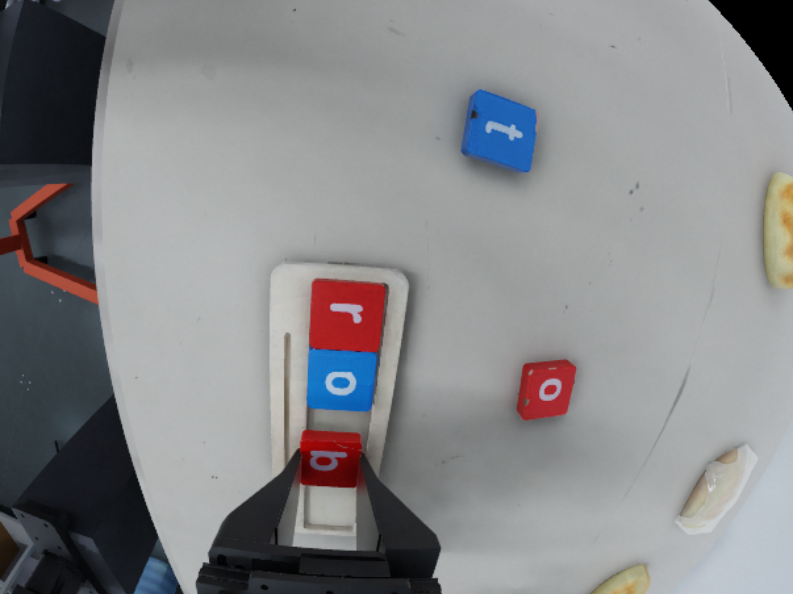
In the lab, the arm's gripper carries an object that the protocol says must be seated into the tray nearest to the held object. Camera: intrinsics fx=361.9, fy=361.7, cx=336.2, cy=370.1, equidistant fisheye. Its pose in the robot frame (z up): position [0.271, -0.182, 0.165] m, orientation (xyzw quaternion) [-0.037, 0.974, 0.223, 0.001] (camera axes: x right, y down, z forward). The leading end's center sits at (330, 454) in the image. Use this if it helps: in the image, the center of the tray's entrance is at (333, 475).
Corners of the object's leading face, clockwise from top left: (301, 429), (361, 432), (356, 477), (301, 474)
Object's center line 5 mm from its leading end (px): (330, 460)
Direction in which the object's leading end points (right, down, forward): [0.01, -0.43, 0.91]
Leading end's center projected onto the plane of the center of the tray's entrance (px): (330, 452)
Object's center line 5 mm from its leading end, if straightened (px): (330, 460)
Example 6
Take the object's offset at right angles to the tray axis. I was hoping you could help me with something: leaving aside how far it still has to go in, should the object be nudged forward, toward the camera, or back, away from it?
back
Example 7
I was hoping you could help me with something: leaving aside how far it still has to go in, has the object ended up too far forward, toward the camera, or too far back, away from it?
forward
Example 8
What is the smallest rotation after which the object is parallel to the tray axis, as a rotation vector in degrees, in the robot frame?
[-1, 0, 0]
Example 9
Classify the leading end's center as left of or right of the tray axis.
Left
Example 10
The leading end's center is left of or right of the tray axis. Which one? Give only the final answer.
Left
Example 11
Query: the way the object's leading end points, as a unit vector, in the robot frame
[0.00, 0.01, -1.00]
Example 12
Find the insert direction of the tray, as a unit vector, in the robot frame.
[0.00, 0.00, -1.00]
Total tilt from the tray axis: 1°
